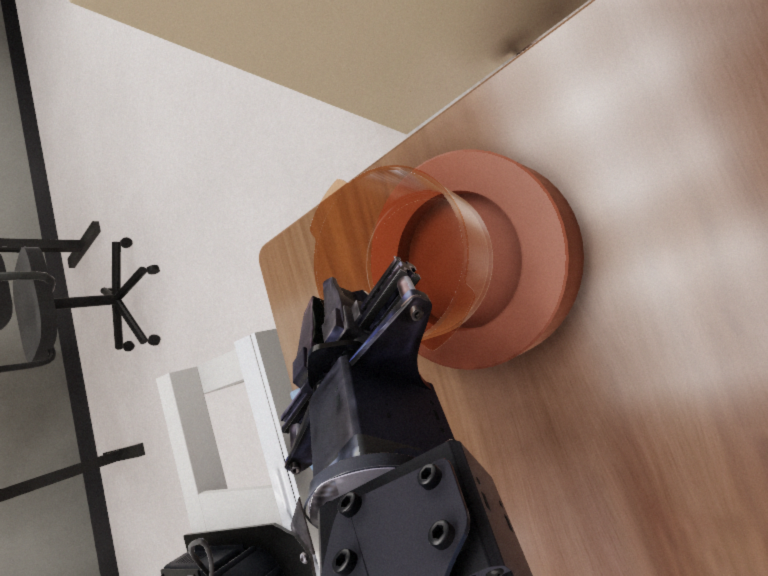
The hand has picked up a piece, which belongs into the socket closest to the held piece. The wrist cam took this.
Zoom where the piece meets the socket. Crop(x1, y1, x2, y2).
crop(320, 110, 600, 390)
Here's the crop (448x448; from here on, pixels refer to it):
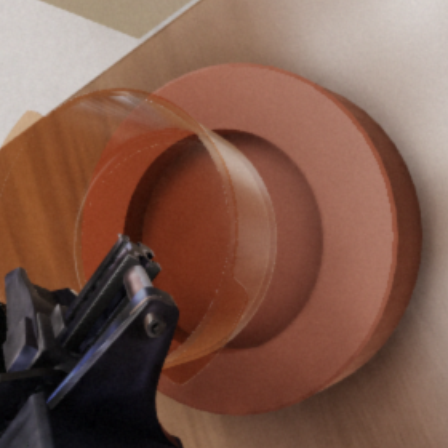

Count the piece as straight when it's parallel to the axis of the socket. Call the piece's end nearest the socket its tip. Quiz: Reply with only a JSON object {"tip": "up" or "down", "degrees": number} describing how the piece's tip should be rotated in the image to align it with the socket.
{"tip": "up", "degrees": 4}

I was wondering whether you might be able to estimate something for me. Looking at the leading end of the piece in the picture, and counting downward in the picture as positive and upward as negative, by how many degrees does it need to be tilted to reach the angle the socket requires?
-4°

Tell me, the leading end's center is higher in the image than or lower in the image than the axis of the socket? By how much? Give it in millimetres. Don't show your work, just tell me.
Lower, 0.2 mm

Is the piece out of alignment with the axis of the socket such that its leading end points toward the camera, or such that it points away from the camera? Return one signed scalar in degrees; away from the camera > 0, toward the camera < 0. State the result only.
5

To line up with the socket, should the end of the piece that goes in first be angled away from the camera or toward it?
toward

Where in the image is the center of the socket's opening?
[212, 242]

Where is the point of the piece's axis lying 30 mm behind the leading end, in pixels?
[115, 238]

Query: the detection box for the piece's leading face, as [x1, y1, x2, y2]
[70, 128, 278, 361]

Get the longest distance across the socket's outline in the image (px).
225 px

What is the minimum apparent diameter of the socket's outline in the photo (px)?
199 px

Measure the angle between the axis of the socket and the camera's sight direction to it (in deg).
29°

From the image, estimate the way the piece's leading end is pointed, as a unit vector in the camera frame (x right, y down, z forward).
[0.56, 0.01, 0.83]

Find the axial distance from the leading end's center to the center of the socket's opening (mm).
32.0 mm

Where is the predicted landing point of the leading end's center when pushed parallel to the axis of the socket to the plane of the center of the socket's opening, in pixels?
[211, 243]

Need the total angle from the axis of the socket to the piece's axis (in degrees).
7°
